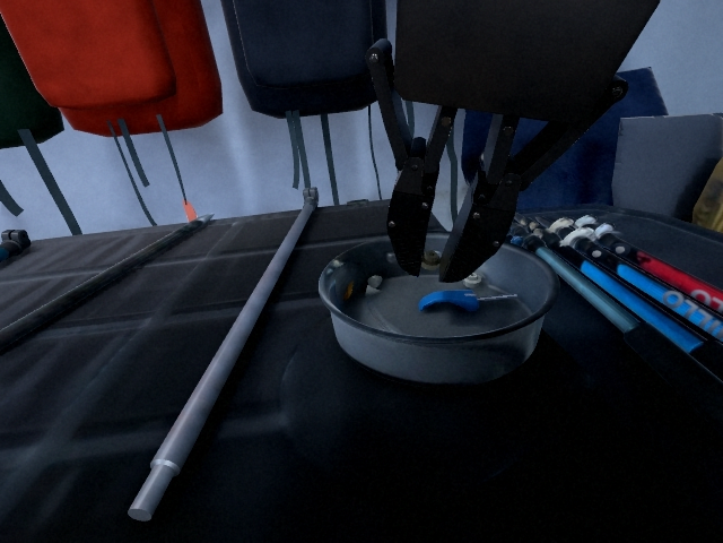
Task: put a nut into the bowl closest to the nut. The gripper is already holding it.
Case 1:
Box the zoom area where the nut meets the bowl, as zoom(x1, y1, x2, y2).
zoom(200, 133, 610, 543)
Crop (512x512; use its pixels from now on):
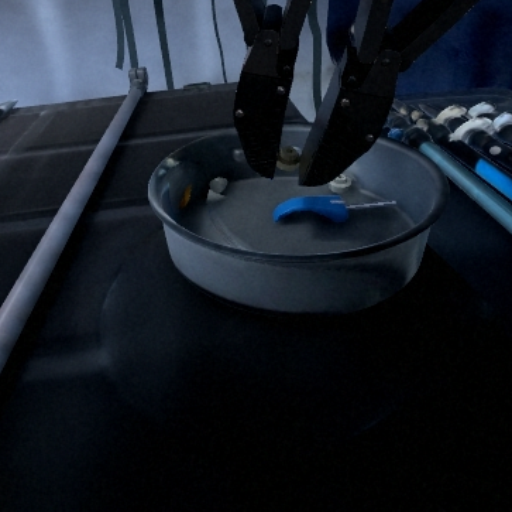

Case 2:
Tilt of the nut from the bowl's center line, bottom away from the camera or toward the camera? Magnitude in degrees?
15° away

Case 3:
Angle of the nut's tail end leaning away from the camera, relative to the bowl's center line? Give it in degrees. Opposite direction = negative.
-15

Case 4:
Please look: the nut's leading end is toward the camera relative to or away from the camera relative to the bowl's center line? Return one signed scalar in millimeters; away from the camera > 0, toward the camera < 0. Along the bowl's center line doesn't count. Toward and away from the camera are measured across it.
1.1

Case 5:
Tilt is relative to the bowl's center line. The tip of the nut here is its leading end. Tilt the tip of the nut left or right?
Right

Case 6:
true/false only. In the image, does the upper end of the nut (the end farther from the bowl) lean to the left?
false
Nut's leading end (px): (285, 162)
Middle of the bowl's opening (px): (287, 171)
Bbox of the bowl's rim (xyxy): [156, 123, 436, 254]
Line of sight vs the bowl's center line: 62°
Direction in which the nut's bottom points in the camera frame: [-0.08, 0.71, 0.70]
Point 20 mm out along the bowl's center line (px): (287, 139)
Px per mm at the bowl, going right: 1.8
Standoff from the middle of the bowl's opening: 5.1 mm
